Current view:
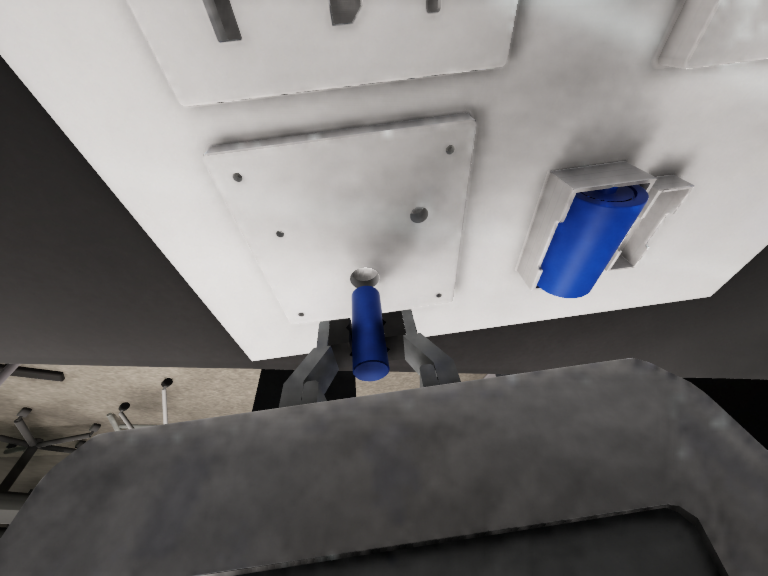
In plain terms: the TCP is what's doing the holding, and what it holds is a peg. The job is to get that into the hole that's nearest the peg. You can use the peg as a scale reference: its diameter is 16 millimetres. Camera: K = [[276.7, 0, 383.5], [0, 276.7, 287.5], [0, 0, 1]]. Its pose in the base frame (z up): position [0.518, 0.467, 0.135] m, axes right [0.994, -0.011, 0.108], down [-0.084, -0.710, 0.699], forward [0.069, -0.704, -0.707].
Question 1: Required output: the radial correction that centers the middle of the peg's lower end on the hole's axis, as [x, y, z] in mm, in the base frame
[0.4, 2.1, 0.0]
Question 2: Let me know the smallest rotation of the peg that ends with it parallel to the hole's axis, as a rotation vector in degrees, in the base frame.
[4, 0, 0]
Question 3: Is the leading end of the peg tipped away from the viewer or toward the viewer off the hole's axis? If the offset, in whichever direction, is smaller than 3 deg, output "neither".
Away
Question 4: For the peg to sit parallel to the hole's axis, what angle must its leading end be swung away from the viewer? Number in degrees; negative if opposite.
-4
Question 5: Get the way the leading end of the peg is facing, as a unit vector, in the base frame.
[0.01, -0.07, -1.00]
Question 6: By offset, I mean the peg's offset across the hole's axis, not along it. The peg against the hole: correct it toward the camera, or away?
toward the camera
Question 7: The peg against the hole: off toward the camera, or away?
away
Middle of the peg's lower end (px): (365, 295)
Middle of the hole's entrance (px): (364, 278)
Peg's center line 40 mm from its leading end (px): (370, 354)
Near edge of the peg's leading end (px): (364, 285)
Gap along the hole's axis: 12.0 mm
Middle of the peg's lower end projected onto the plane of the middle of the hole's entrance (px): (364, 281)
